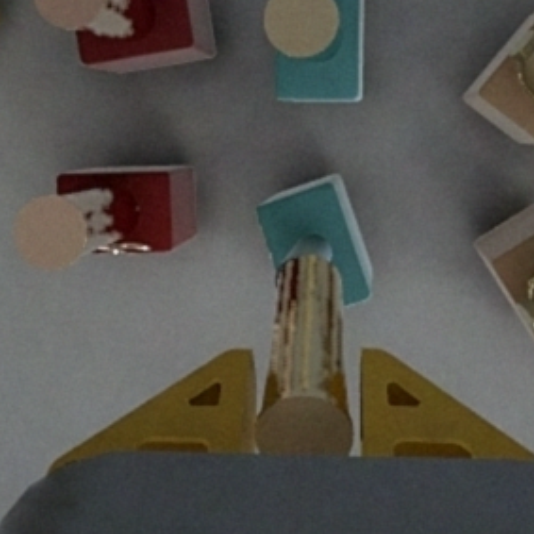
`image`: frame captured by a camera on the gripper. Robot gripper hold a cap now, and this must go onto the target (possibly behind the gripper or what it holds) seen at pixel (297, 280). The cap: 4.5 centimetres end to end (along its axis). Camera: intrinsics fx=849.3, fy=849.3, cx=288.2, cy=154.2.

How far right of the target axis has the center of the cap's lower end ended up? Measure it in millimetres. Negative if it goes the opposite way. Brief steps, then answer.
Leading end at [309, 283], target at [297, 280]
Gap along the axis ≈ 4.2 mm
Pushed straight on, it lands at [311, 279]
Its miss has a component of 13.6 px right
Scale that way ≈ 4.95 px/mm
Offset = 13.6 / 4.95 = 2.7 mm
So: 2.7
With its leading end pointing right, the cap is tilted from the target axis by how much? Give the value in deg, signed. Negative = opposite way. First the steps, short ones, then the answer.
Leading end at [309, 283]
30 mm back along its center line: [306, 376]
If it were straight, that would be at [294, 317]
The difference has a component of 10.9 px right
At about 6.14 px/mm, that's 10.9 / 6.14 = 1.8 mm
Its rear end leans asin(1.8 / 30) = 3° that way, so its leading end points left
So: -3
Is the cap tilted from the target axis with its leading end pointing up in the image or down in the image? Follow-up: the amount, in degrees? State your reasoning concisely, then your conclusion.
Leading end at [309, 283]
30 mm back along its center line: [306, 376]
If it were straight, that would be at [294, 317]
The difference has a component of 61.9 px down in the image
At about 6.12 px/mm, that's 61.9 / 6.12 = 10.1 mm
Its rear end leans asin(10.1 / 30) = 20° that way, so its leading end points up in the image
So: up, 20 degrees
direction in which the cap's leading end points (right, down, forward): [0.04, -0.37, 0.93]
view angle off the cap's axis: 30 degrees
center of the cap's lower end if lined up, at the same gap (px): [295, 284]
